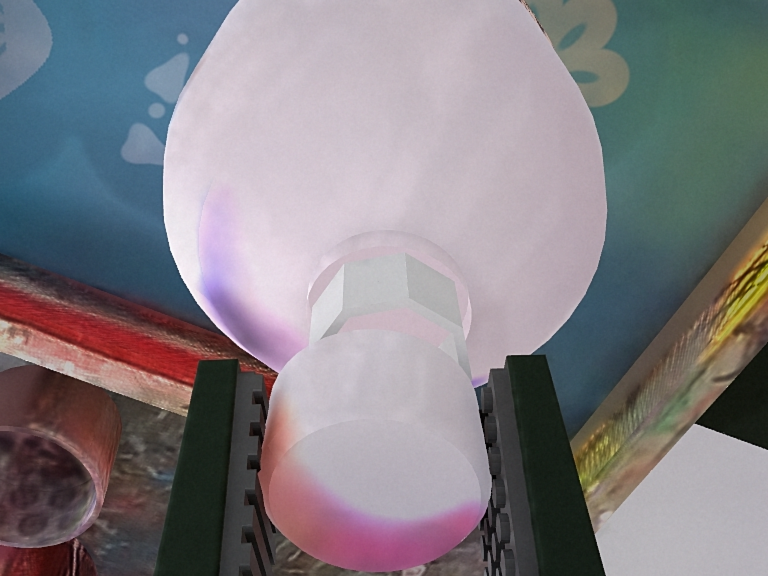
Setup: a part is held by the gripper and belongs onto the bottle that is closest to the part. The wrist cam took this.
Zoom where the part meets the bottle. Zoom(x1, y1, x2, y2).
zoom(240, 266, 550, 576)
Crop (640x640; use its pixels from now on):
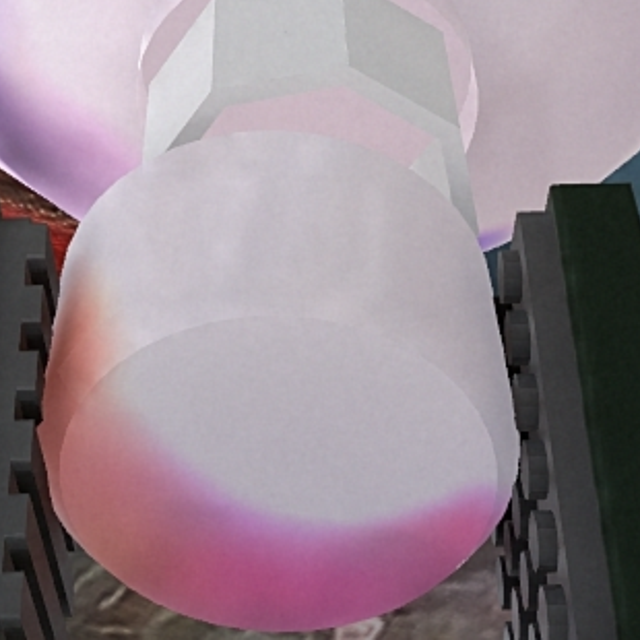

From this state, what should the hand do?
Move the part 2 mm right and 4 mm to the near side. Then push it straight on.

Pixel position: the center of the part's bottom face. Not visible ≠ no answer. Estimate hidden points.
x=277, y=306

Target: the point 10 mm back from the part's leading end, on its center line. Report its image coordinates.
x=280, y=411

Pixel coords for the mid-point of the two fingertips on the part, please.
x=277, y=336

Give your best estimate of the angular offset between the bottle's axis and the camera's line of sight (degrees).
37

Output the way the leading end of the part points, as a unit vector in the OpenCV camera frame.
[-0.03, -0.49, 0.87]

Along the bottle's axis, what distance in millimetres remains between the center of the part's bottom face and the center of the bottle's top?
5 mm

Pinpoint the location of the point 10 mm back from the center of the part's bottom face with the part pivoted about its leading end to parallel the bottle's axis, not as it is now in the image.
x=279, y=415

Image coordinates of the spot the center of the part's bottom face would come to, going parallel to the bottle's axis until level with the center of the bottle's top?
x=276, y=256
